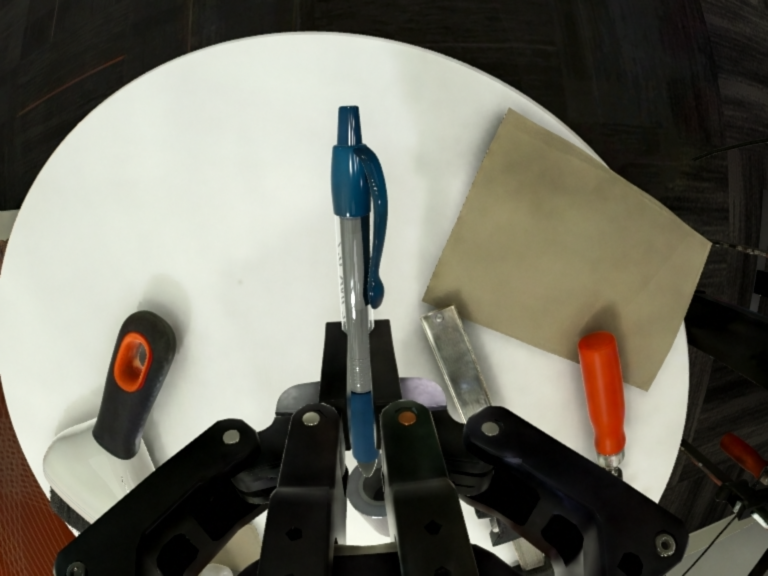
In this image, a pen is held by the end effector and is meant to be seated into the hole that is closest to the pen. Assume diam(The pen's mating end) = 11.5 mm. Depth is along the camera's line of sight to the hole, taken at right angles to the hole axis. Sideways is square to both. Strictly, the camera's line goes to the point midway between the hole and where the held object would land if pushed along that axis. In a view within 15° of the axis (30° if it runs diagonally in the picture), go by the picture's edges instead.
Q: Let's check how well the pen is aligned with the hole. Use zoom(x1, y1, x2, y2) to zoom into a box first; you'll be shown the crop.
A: zoom(300, 420, 420, 540)
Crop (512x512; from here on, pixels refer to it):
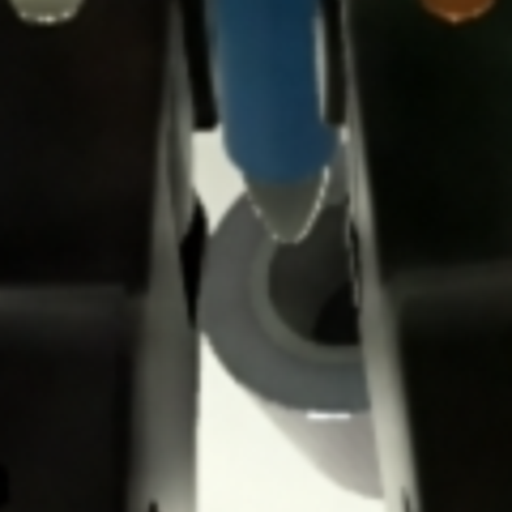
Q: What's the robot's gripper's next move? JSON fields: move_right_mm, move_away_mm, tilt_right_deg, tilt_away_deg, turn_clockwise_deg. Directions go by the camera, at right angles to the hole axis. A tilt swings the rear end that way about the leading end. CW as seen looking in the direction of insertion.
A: {"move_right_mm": 2.7, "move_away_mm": -3.9, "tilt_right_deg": -16, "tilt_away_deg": -2, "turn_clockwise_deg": 0}
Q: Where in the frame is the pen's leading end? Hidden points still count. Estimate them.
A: (288, 228)
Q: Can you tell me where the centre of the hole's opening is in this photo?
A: (347, 273)
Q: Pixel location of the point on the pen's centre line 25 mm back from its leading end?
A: (278, 76)
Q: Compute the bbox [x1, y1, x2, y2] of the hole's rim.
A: [267, 201, 427, 346]
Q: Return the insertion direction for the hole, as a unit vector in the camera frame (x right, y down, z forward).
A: [0.23, 0.78, 0.58]
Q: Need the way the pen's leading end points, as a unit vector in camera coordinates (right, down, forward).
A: [0.01, 0.89, 0.46]
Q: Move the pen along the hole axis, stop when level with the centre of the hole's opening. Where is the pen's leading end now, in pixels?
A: (308, 259)
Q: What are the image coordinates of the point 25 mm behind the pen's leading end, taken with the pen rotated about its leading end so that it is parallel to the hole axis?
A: (215, 114)
